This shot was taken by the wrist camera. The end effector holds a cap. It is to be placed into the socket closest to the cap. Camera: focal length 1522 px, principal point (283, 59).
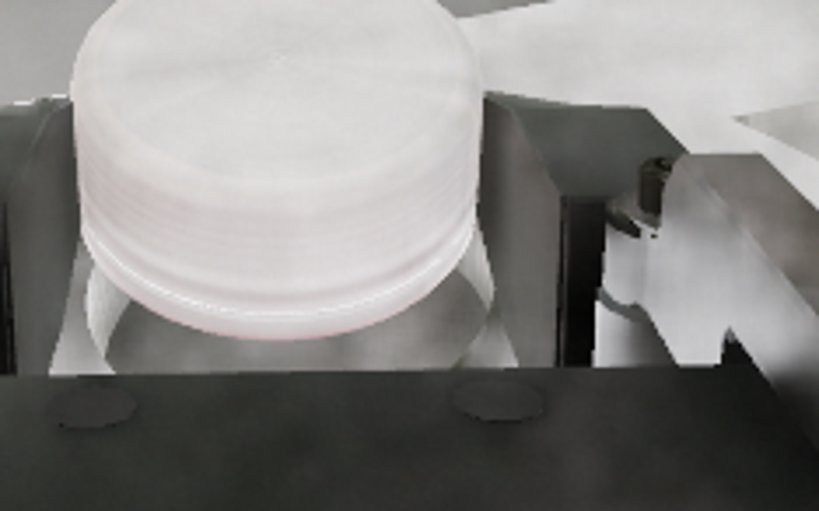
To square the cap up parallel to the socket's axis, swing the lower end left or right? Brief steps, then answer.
Lower end at (277, 193)
10 mm back along its center line: (277, 122)
If it were straight, that would be at (268, 119)
The difference has a component of 8.7 px right
At about 9.64 px/mm, that's 8.7 / 9.64 = 0.9 mm
Its upper end leans asin(0.9 / 10) = 5° that way, so its lower end points left
Answer: right

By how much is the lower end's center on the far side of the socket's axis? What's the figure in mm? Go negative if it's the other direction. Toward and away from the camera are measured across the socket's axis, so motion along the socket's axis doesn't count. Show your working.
Lower end at (277, 193), socket at (289, 274)
Gap along the axis ≈ 6.5 mm
Pushed straight in, it lands at (282, 238)
Its miss has a component of 36.6 px away from the camera
Scale that way ≈ 6.21 px/mm
Offset = 36.6 / 6.21 = 5.9 mm
Answer: 5.9

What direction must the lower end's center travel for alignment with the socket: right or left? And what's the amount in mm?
right, 0.3 mm

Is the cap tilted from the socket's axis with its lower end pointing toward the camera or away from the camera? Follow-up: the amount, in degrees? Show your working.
If it were straight, the cap would be seen about 50° from end-on
It's seen about 47° from end-on
Its upper end leans 50 - 47 = 3° toward the camera, so its lower end points away from the camera
Answer: away, 3°

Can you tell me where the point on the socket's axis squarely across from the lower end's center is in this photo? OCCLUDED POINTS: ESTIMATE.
(283, 228)
